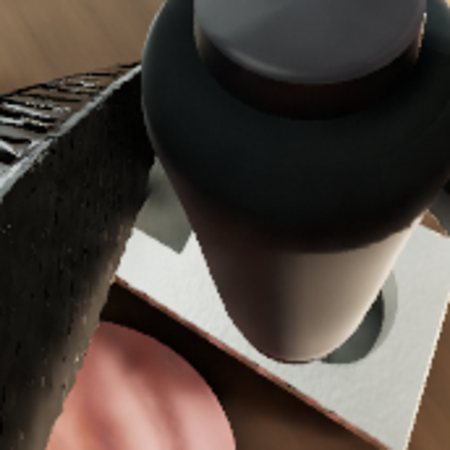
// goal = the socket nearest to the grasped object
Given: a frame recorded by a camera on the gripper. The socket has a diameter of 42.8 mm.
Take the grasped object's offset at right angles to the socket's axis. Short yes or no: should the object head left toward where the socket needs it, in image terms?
No
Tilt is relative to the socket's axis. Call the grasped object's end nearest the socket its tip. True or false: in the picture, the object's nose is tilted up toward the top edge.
False
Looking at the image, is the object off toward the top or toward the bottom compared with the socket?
It's off toward the bottom of the image.
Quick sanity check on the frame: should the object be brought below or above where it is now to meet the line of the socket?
Above
